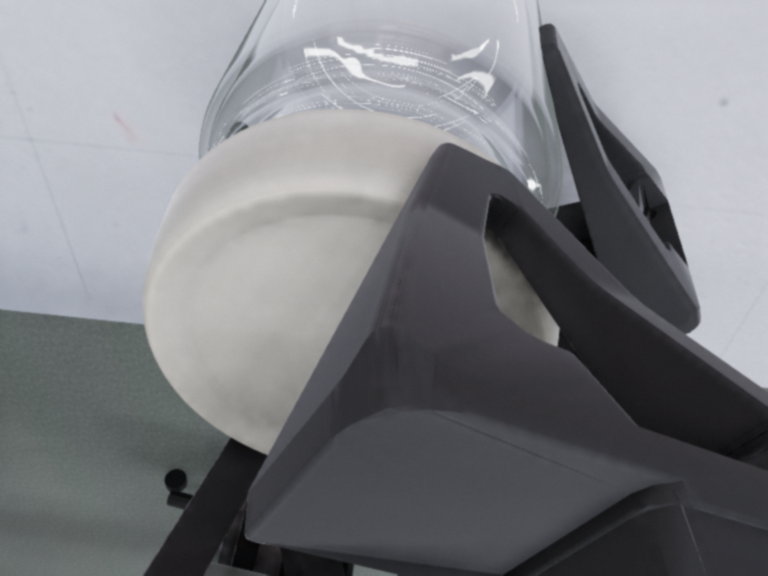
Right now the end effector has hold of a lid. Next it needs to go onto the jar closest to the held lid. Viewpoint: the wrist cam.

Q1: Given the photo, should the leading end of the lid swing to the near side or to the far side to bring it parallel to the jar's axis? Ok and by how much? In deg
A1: near side, 5°

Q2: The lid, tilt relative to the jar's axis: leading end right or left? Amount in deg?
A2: 0°

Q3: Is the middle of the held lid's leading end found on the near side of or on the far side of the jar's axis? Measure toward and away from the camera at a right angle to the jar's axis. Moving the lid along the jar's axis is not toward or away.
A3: far side
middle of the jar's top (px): [367, 251]
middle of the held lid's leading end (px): [357, 290]
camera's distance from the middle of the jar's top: 14.6 cm
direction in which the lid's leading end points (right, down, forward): [0.09, -0.65, 0.75]
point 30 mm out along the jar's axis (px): [348, 361]
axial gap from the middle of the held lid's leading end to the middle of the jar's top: 5.6 mm
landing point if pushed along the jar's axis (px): [360, 272]
